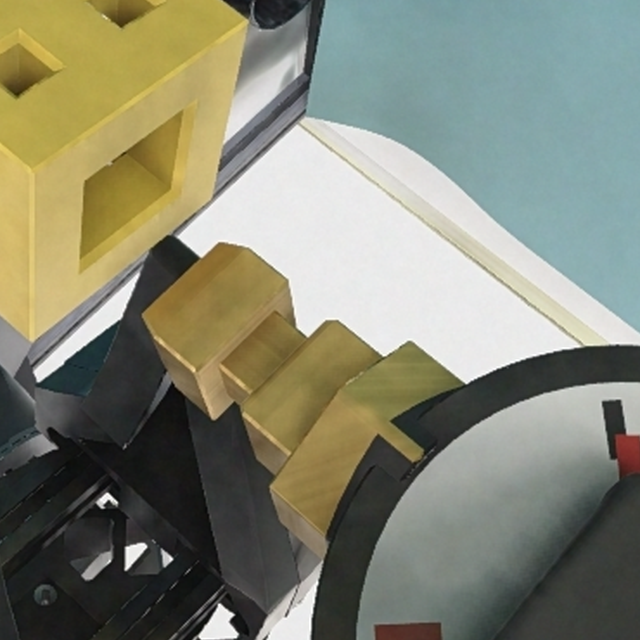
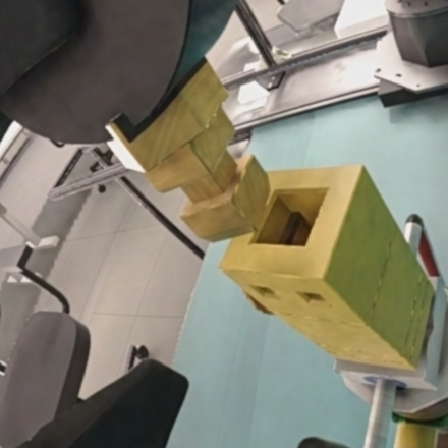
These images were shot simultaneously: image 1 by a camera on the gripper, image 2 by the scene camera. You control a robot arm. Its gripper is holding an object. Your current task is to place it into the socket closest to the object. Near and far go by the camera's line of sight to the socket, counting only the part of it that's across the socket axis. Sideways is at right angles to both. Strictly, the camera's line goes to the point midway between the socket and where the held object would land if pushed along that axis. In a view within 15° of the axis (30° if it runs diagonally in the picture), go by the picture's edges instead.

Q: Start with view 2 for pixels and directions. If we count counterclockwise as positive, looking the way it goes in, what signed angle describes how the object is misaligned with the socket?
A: 15.1°
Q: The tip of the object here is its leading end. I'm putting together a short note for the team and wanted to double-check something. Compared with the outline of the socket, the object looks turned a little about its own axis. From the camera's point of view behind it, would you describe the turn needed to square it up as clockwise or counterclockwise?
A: Clockwise
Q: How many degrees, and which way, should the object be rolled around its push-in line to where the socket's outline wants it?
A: 15.1° clockwise.
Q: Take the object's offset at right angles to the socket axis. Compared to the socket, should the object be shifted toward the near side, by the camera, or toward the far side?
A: Toward the far side, 2 mm.
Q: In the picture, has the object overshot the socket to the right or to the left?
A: It has overshot to the left.
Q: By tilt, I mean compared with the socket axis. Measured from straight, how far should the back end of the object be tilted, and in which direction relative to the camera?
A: 6.8°, toward the camera
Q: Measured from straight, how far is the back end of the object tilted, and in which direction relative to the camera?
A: 6.8°, away from the camera
